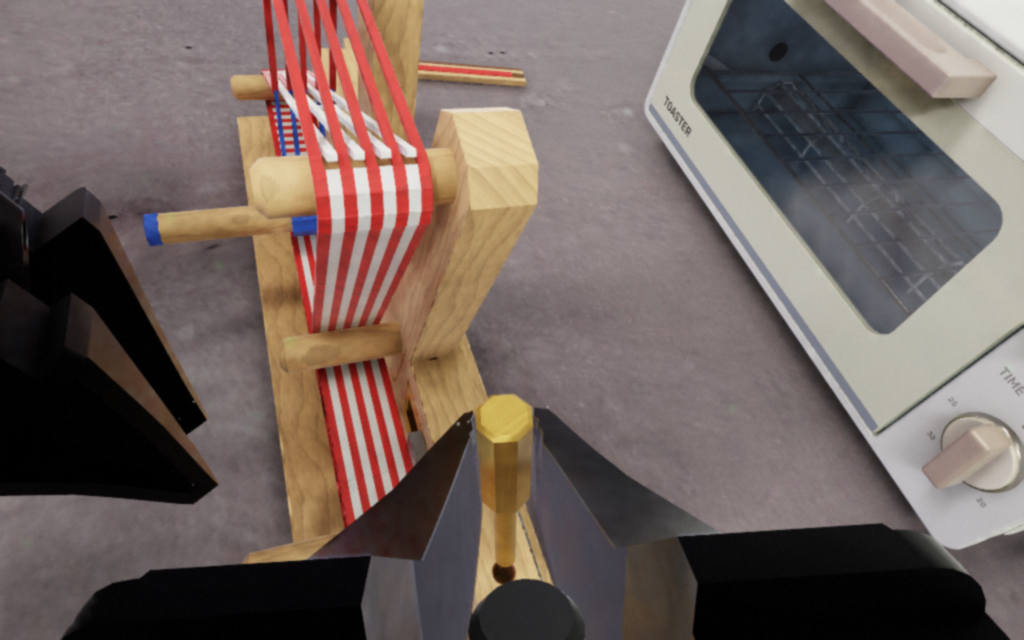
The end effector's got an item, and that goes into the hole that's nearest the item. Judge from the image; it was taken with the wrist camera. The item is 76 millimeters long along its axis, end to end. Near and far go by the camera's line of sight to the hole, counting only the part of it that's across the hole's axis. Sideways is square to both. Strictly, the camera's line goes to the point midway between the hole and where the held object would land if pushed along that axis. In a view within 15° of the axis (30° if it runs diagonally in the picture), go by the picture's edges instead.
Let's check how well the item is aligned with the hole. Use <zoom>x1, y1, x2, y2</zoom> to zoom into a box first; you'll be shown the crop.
<zoom>430, 500, 560, 630</zoom>
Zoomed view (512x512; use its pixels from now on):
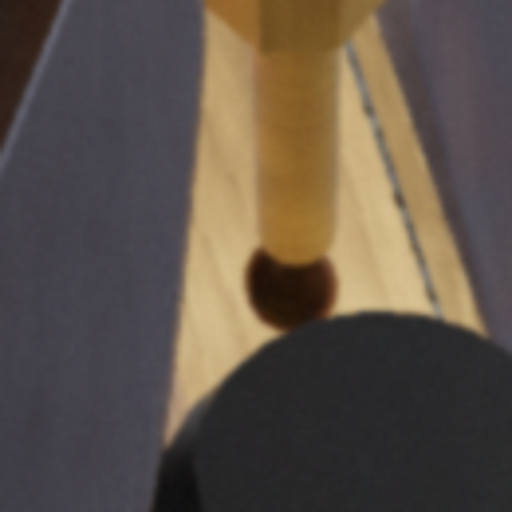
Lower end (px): (296, 231)
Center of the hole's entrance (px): (291, 283)
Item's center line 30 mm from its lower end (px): (295, 55)
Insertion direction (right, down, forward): [-0.20, 0.61, 0.77]
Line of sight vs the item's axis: 21.1°
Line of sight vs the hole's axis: 19.9°
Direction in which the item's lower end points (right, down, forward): [0.00, 0.67, 0.75]
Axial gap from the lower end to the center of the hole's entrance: 21.7 mm
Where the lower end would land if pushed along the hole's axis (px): (246, 318)
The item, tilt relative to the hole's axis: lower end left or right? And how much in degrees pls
Right, 11.1°
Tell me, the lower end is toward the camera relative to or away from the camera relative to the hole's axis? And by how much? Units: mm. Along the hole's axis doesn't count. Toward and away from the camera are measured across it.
Toward, 4.5 mm
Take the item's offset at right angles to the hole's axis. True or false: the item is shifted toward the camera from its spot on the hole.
True
